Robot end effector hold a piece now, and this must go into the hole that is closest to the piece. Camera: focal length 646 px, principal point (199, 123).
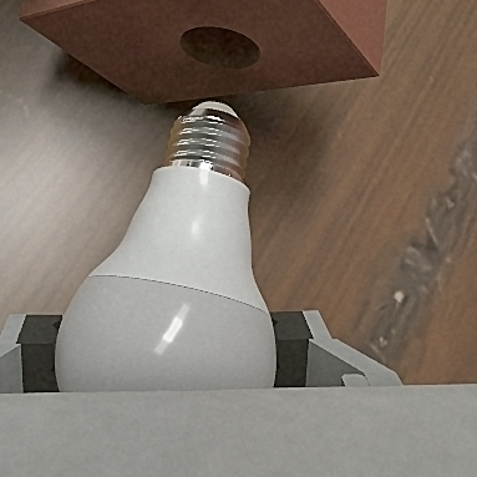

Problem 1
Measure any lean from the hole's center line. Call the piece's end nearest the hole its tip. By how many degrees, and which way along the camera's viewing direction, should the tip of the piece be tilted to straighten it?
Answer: 2° toward the camera
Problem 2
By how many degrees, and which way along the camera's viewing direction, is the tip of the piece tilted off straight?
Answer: 2° away from the camera
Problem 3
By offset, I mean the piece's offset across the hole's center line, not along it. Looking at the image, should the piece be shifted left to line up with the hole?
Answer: Yes
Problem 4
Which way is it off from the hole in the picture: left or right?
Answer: Right
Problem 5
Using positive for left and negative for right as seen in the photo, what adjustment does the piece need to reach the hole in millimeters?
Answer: +2.9 mm
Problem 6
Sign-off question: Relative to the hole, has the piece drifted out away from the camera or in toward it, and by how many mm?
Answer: Out away from the camera, 5.5 mm
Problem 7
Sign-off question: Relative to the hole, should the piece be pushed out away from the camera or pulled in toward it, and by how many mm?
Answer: In toward the camera, 5.5 mm
